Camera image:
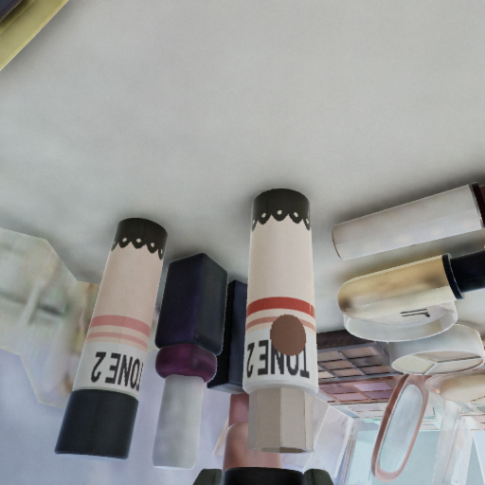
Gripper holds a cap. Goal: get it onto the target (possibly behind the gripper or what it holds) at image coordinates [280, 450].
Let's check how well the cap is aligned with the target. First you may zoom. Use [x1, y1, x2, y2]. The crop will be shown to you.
[170, 305, 350, 485]
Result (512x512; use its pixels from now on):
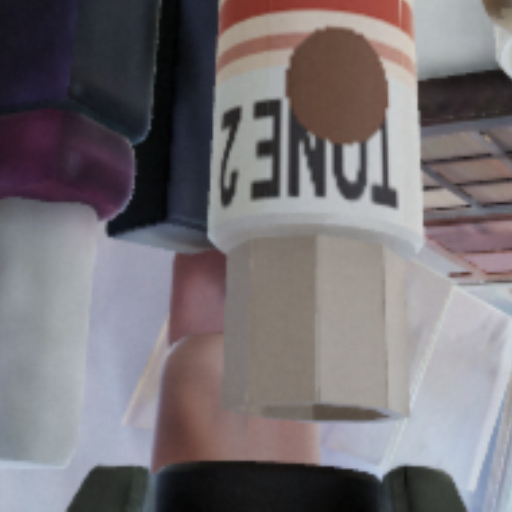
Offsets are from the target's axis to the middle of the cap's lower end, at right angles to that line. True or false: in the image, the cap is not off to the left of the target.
False
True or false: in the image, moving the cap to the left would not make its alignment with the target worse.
False
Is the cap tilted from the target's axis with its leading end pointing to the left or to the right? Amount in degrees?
1° left
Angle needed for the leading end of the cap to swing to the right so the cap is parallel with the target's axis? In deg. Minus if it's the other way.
1
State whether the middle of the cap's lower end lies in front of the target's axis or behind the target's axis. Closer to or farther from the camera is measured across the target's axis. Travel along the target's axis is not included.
Behind
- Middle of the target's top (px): [315, 413]
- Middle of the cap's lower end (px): [268, 473]
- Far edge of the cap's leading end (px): [270, 484]
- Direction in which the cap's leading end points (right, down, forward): [0.04, -0.82, 0.57]
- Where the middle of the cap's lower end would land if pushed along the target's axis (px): [270, 420]
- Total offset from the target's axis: 0.0082 m
